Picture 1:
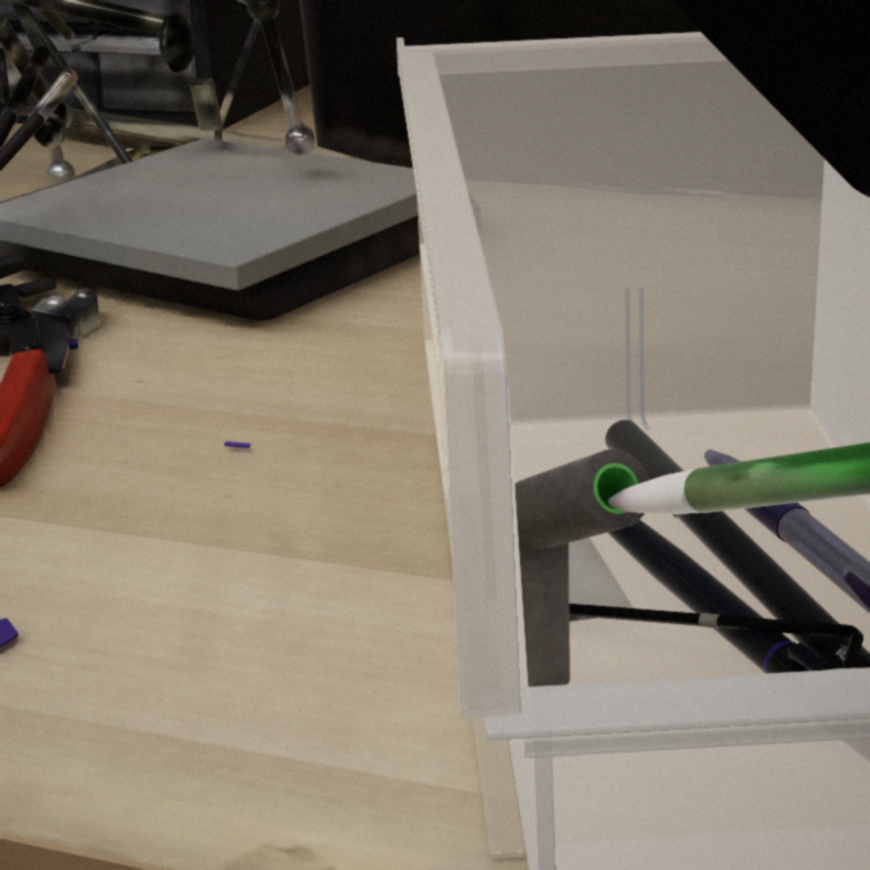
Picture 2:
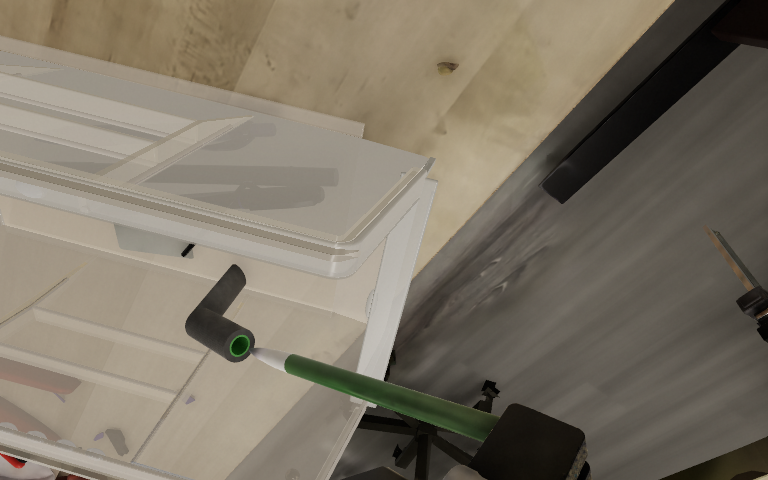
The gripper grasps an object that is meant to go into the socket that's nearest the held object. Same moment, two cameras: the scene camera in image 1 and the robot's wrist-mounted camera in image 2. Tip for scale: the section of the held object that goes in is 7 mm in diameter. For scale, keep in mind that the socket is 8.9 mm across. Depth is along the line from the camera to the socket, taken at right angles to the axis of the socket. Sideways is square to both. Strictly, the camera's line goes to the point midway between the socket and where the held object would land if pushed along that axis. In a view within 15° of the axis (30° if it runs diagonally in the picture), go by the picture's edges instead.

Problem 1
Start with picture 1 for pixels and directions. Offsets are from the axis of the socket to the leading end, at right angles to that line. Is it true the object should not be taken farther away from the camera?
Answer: No
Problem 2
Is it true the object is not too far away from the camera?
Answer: Yes
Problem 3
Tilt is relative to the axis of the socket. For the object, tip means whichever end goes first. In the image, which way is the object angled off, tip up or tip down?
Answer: Tip up
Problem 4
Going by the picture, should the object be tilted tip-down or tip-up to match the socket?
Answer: tip-down
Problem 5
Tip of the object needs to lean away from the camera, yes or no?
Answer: Yes
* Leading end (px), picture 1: (609, 502)
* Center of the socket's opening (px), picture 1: (616, 488)
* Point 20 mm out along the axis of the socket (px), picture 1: (663, 473)
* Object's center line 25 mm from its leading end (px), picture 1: (681, 493)
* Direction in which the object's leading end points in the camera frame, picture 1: [-0.47, 0.11, 0.88]
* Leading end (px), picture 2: (249, 349)
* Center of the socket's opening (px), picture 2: (239, 345)
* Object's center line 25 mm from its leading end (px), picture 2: (282, 360)
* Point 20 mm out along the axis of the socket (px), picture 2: (263, 359)
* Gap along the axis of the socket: 2.3 mm
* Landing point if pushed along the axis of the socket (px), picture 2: (247, 348)
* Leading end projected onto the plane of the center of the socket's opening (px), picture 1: (604, 504)
